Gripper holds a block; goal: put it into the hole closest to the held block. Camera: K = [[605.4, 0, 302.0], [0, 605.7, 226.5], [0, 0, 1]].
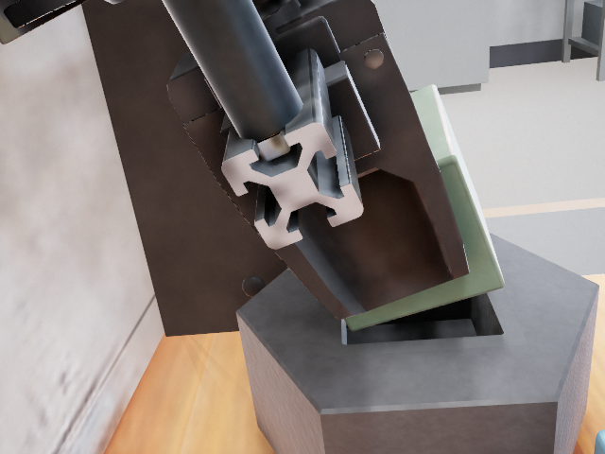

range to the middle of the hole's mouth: 13.0 cm
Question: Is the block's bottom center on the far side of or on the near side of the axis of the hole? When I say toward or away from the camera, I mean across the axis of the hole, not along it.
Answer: near side
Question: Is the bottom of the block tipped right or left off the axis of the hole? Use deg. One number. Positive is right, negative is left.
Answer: +18
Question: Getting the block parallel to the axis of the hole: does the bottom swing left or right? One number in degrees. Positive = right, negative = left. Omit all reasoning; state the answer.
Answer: -18
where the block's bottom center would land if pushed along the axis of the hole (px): [420, 301]
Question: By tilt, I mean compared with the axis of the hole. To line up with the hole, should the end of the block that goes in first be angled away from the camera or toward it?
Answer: toward
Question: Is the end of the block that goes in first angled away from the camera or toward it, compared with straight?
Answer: away
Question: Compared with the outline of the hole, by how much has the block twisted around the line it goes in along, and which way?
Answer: Clockwise, 4°.
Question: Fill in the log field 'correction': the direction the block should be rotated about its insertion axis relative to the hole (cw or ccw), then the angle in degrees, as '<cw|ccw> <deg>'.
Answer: ccw 4
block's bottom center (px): [418, 262]
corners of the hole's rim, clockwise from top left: [340, 266], [471, 256], [504, 334], [341, 345]
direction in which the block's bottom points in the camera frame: [0.43, 0.75, 0.50]
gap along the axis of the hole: 9.3 mm
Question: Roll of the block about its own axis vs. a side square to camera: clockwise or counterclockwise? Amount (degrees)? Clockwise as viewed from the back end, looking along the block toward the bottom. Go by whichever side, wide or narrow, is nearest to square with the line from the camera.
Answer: clockwise, 11 degrees
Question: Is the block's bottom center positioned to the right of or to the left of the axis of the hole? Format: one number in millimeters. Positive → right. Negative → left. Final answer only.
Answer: +1.5
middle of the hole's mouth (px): [412, 296]
